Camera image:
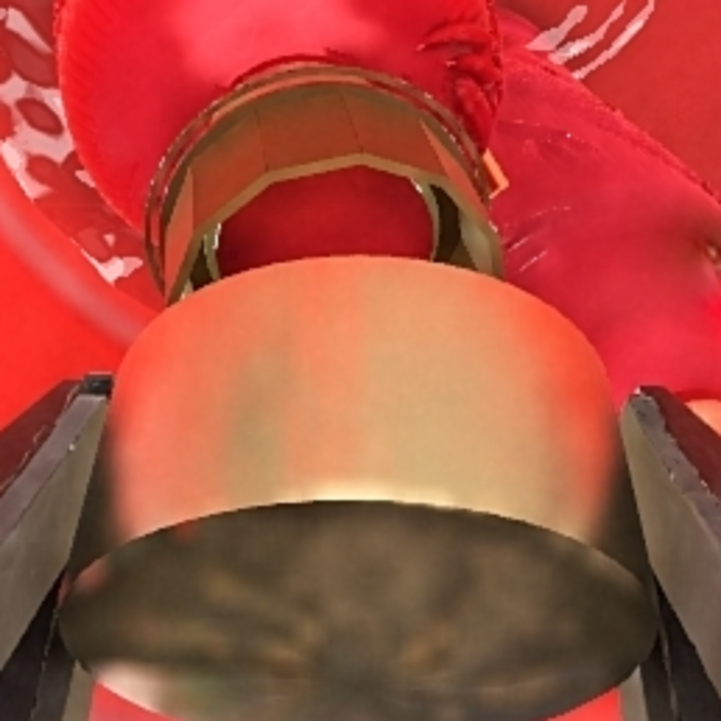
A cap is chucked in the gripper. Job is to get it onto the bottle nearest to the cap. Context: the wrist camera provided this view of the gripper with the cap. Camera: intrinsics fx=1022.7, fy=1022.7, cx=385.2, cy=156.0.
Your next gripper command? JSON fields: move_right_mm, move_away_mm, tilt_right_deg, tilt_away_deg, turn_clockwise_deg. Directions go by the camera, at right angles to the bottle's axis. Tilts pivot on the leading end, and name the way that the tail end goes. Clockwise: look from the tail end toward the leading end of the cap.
{"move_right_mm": 0.6, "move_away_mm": 5.6, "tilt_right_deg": 13, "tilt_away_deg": -15, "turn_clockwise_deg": 0}
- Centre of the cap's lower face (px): [363, 414]
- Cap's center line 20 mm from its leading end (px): [359, 623]
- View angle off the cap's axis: 57°
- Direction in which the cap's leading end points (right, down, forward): [0.00, -0.68, 0.73]
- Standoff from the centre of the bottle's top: 2.54 cm
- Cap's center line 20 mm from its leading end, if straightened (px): [403, 580]
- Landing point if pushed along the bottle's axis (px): [329, 273]
